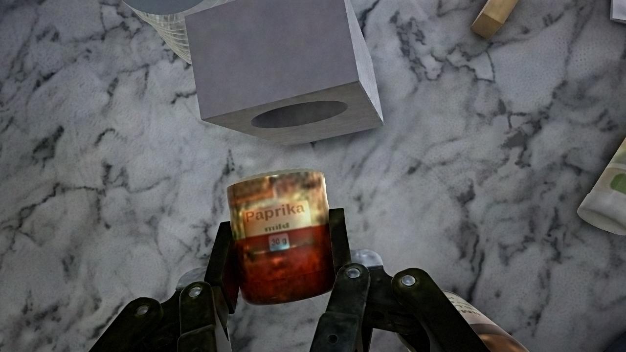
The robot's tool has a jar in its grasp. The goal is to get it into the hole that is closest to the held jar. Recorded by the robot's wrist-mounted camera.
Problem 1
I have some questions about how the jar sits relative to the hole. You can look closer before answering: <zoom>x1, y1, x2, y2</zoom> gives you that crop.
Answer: <zoom>30, 0, 370, 340</zoom>
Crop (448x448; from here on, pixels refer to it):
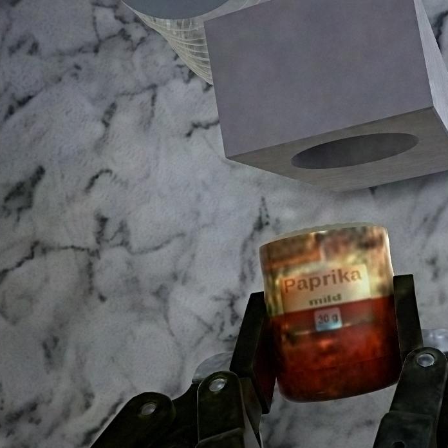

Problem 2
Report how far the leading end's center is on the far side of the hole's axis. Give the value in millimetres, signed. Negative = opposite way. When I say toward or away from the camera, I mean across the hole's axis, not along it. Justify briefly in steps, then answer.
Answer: Leading end at (322, 231), hole at (355, 152)
Gap along the axis ≈ 25.8 mm
Pushed straight in, it lands at (309, 159)
Its miss has a component of 0.4 px closer to the camera
Scale that way ≈ 0.61 px/mm
Offset = 0.4 / 0.61 = 0.7 mm
Answer: -0.7

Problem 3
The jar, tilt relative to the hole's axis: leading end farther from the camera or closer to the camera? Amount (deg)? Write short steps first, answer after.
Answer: Leading end at (322, 231)
50 mm back along its center line: (345, 375)
If it were straight, that would be at (346, 373)
The difference has a component of 1.6 px closer to the camera
At about 0.54 px/mm, that's 1.6 / 0.54 = 3.0 mm
Its rear end leans asin(3.0 / 50) = 3° that way, so its leading end points farther from the camera
Answer: farther, 3°

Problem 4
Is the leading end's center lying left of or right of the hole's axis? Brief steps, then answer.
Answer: Leading end at (322, 231), hole at (355, 152)
Gap along the axis ≈ 25.8 mm
Pushed straight in, it lands at (309, 159)
Its miss has a component of 46.0 px left
Scale that way ≈ 2.81 px/mm
Offset = 46.0 / 2.81 = 16.4 mm
Answer: left

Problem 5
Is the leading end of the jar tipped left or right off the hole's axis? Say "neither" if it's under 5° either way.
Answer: neither

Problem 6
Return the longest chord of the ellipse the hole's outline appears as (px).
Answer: 131 px

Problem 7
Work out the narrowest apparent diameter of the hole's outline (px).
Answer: 28 px

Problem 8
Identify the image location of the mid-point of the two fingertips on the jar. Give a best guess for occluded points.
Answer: (335, 301)

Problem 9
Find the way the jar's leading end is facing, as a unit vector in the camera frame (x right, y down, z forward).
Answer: [-0.17, -0.98, 0.13]

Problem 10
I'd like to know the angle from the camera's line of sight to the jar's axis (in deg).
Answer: 82°

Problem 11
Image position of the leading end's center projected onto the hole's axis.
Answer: (367, 223)

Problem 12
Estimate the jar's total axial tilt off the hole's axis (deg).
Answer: 3°
